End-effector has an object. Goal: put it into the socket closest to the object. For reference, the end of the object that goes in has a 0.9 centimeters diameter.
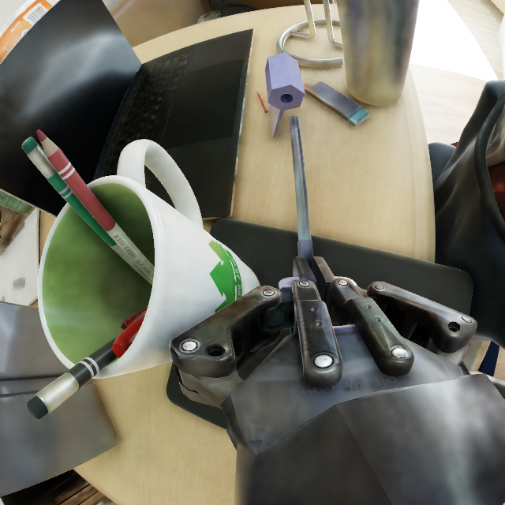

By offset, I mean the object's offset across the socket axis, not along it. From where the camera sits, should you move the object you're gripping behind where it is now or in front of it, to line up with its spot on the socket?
In front

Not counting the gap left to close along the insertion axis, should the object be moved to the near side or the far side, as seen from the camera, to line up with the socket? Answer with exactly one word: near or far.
near

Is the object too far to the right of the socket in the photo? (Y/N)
Y
